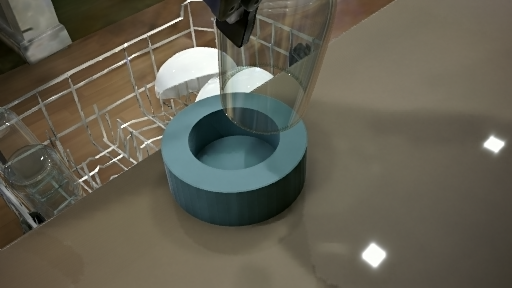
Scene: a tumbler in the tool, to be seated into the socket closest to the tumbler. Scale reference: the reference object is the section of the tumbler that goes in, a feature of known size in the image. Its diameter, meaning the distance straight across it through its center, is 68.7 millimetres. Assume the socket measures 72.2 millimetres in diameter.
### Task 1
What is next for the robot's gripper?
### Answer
Swing the tumbler's back end 6 degrees to the left and 14 degrees away from the viewer, pivoting on its lower end. Shift the tumbler 2.49 cm to the left and 0.55 cm toward the viewer. Then guide it straight in.
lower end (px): (264, 98)
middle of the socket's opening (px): (234, 136)
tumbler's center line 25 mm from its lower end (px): (267, 76)
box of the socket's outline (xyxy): [188, 107, 280, 170]
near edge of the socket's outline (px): (235, 170)
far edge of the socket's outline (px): (233, 107)
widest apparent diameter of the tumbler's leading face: 87 px
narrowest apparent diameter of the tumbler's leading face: 69 px
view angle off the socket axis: 47 degrees
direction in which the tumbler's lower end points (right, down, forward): [-0.07, 0.54, 0.84]
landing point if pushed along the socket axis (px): (265, 129)
